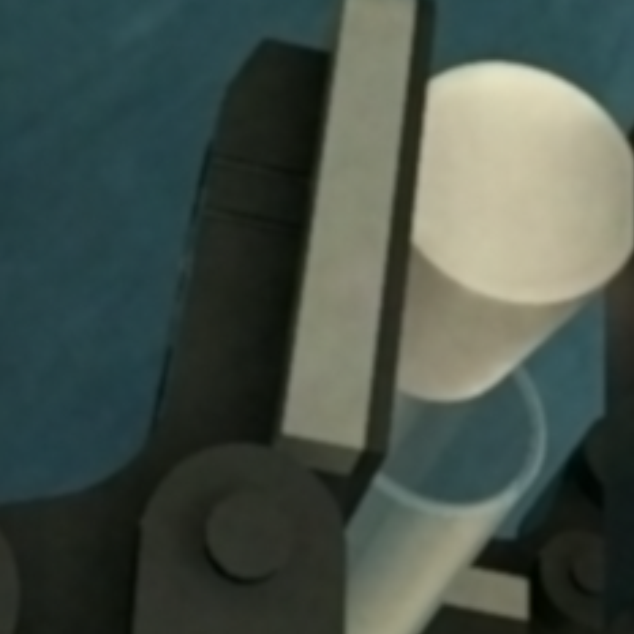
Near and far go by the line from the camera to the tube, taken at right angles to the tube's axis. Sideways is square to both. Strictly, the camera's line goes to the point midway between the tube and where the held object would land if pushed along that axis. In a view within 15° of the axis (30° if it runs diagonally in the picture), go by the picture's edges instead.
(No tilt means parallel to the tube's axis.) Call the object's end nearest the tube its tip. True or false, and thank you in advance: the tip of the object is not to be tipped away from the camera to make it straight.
True
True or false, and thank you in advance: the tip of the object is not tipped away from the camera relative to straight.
False
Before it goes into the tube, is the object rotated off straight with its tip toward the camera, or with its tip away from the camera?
It's rotated with its tip away from the camera.
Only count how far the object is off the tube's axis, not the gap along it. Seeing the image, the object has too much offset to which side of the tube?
The left
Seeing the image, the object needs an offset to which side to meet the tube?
The right
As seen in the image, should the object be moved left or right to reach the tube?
Right
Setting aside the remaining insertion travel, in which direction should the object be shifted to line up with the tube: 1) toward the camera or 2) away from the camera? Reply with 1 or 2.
2
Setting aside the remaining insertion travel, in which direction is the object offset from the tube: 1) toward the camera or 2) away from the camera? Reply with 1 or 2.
1
